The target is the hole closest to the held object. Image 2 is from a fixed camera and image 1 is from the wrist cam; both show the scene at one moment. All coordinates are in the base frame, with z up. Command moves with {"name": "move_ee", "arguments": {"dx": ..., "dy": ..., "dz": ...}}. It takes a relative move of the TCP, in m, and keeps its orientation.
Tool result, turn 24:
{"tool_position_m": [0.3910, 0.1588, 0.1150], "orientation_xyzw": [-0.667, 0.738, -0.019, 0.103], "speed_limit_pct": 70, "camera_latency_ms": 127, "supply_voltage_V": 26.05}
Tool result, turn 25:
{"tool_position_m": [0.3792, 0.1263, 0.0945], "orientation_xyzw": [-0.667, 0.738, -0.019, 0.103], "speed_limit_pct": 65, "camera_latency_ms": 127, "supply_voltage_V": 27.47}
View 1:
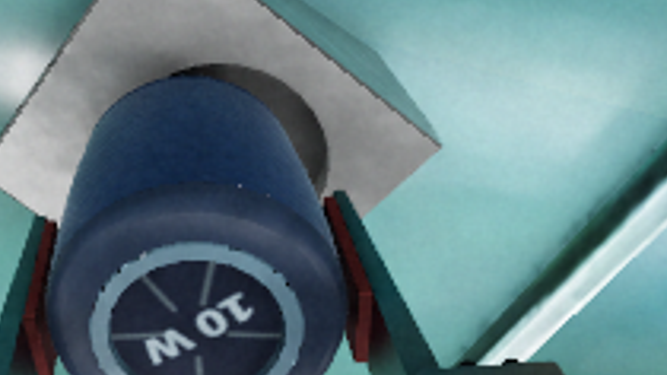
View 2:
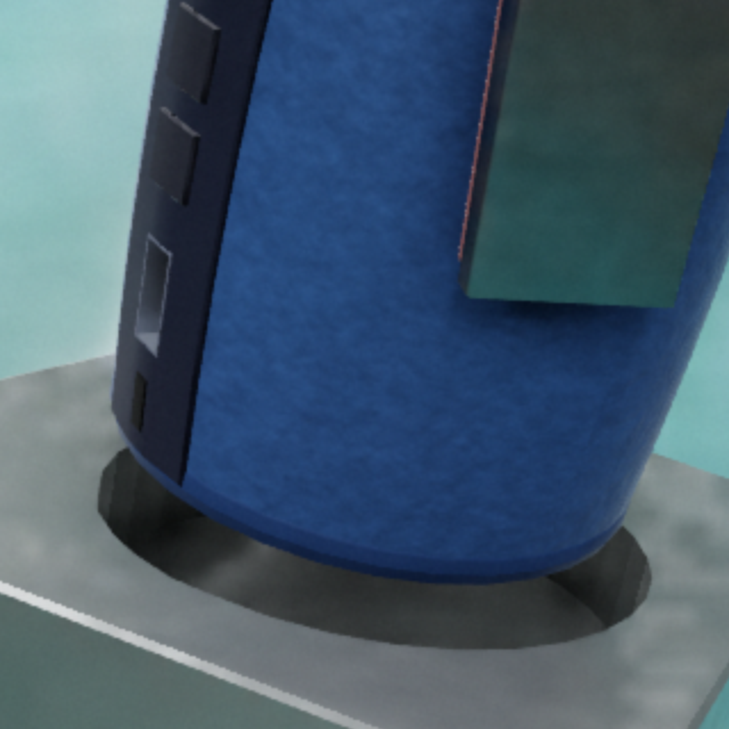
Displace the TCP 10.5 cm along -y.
{"name": "move_ee", "arguments": {"dx": 0.0000, "dy": -0.1050, "dz": 0.0000}}

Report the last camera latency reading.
127 ms
